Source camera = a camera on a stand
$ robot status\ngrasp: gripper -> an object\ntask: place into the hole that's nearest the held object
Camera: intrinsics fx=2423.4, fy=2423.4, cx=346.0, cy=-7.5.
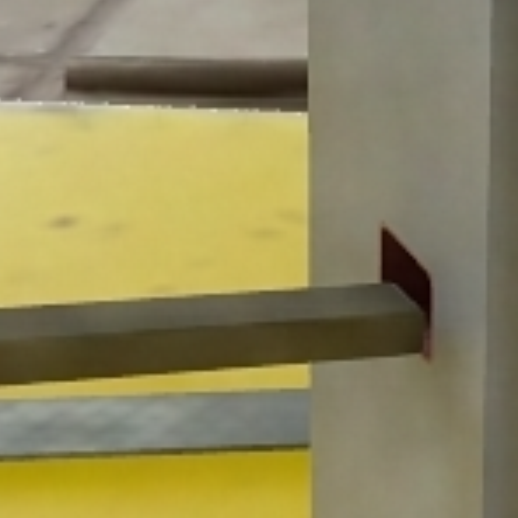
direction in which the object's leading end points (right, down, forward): [0.94, -0.02, 0.34]
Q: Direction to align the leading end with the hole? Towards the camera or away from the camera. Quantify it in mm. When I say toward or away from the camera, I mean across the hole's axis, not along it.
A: away, 3 mm
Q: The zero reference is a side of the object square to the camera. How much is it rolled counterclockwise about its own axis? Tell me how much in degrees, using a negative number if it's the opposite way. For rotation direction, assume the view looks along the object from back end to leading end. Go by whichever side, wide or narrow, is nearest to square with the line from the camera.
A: -22
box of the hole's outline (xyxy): [380, 222, 431, 364]
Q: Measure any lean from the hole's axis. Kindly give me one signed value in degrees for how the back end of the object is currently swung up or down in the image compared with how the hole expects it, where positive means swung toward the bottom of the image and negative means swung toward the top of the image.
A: -4°
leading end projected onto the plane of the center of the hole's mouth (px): [424, 315]
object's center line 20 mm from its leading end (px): [109, 338]
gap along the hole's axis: 1 mm
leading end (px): [410, 317]
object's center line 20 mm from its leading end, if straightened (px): [109, 363]
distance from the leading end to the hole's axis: 3 mm
